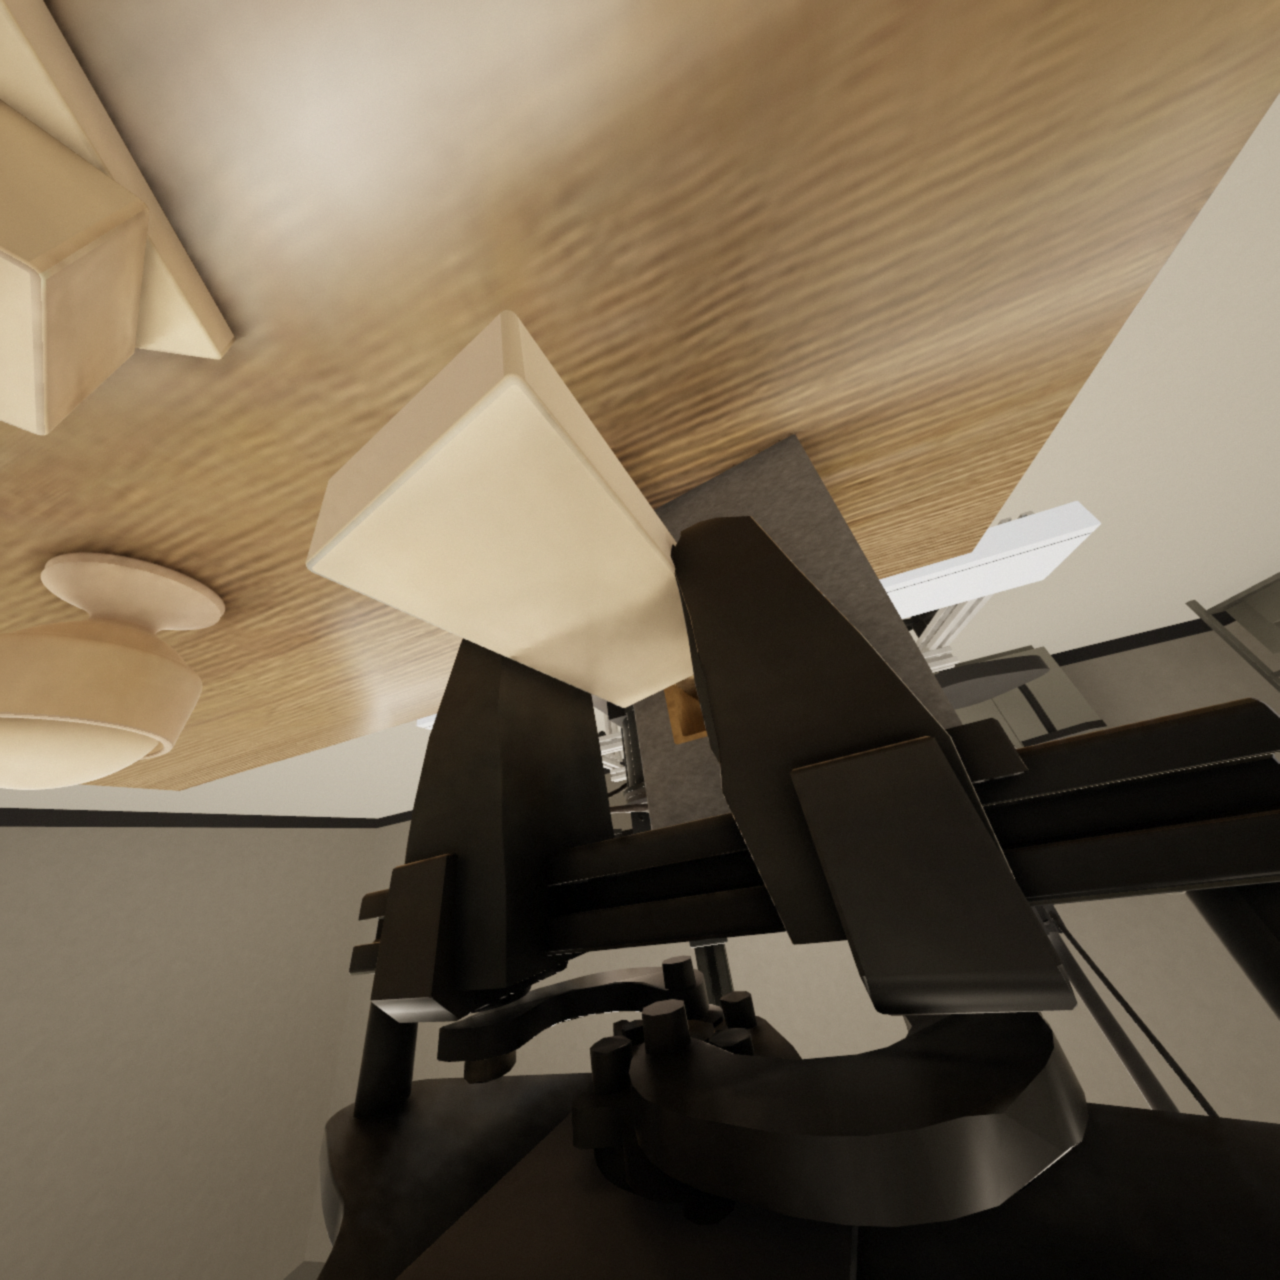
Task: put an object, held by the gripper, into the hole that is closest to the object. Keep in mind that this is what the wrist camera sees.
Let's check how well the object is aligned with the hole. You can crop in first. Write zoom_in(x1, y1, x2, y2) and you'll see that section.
zoom_in(350, 320, 910, 880)
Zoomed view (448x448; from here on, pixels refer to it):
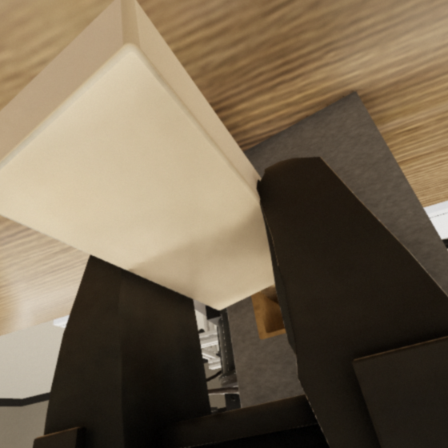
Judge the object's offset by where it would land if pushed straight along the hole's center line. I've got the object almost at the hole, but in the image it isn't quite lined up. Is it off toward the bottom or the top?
top
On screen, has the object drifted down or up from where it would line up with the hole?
Up
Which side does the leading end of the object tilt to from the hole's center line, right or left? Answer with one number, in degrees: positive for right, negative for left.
0
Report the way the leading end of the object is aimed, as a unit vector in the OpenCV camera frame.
[0.48, 0.37, 0.80]
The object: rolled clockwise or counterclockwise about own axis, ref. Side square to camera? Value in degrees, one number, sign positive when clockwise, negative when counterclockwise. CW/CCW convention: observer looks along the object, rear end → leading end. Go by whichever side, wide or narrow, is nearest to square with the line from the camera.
27
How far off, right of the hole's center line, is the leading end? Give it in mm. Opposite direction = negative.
-3.6
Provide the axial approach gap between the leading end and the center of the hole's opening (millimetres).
29.3 mm
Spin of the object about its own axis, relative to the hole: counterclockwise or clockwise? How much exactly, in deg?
Counterclockwise, 8°
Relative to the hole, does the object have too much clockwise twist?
No.
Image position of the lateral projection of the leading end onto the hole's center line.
(268, 270)
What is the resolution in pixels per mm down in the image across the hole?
2.8
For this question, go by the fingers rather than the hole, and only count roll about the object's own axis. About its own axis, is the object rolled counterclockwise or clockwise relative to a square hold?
Counterclockwise
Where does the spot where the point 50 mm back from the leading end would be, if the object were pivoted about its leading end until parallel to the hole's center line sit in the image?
(111, 153)
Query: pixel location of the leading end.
(256, 268)
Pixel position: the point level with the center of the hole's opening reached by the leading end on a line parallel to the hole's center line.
(291, 296)
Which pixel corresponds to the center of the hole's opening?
(301, 298)
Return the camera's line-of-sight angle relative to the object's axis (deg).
32°
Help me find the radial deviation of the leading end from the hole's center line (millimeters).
3.9 mm
